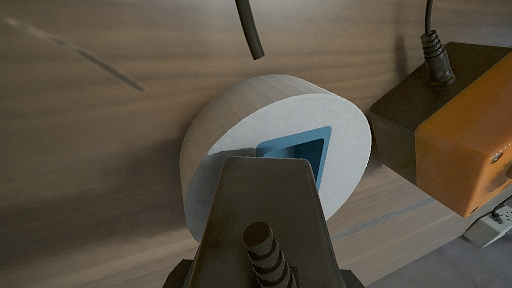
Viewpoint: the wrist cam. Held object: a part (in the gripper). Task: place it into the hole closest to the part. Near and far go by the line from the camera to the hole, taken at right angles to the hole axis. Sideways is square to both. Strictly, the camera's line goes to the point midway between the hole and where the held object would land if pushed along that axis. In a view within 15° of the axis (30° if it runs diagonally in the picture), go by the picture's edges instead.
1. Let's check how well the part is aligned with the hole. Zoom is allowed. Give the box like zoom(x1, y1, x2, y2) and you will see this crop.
zoom(90, 8, 370, 288)
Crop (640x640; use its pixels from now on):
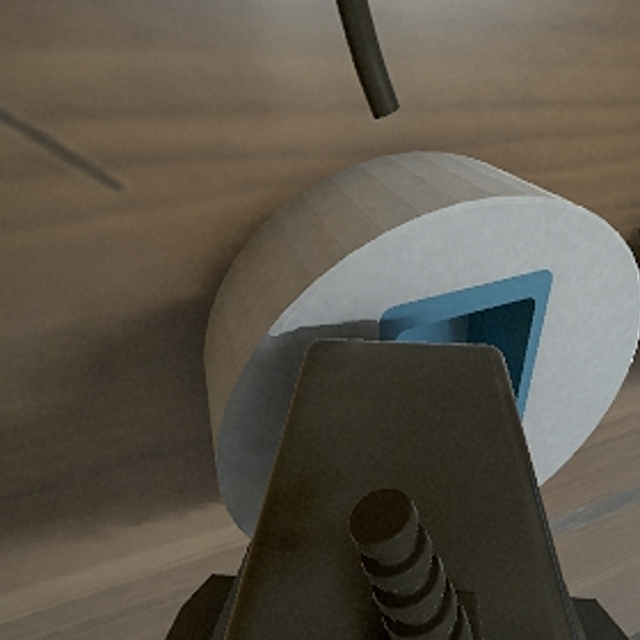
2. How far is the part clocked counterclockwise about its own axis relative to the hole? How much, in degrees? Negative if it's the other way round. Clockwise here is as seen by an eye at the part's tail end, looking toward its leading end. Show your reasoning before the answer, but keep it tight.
Across its leading end, its midline runs from [321, 453] to [477, 460]
Matched to the hole, that would run from [321, 454] to [477, 458]
So it's rolled about 2° clockwise
=> -2
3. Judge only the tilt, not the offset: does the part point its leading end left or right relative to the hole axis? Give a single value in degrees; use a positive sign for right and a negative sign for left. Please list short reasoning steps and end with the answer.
Leading end at [398, 456]
20 mm back along its center line: [396, 570]
If it were straight, that would be at [452, 558]
The difference has a component of 53.4 px left
At about 6.83 px/mm, that's 53.4 / 6.83 = 7.8 mm
Its tail end leans asin(7.8 / 20) = 23° that way, so its leading end points right
=> 23
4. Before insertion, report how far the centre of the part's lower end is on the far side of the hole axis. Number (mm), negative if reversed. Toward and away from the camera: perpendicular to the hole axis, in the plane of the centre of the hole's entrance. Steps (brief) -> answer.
Leading end at [398, 456], hole at [459, 421]
Gap along the axis ≈ 9.2 mm
Pushed straight in, it lands at [380, 421]
Its miss has a component of 43.1 px toward the camera
Scale that way ≈ 2.94 px/mm
Offset = 43.1 / 2.94 = 14.7 mm
=> -14.7
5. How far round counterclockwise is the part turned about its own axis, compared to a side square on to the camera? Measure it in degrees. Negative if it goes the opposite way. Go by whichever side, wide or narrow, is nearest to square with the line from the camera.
-1
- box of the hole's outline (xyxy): [394, 295, 537, 522]
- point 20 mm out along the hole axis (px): [513, 496]
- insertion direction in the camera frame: [-0.37, -0.51, 0.78]
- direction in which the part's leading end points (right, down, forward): [0.05, -0.57, 0.82]
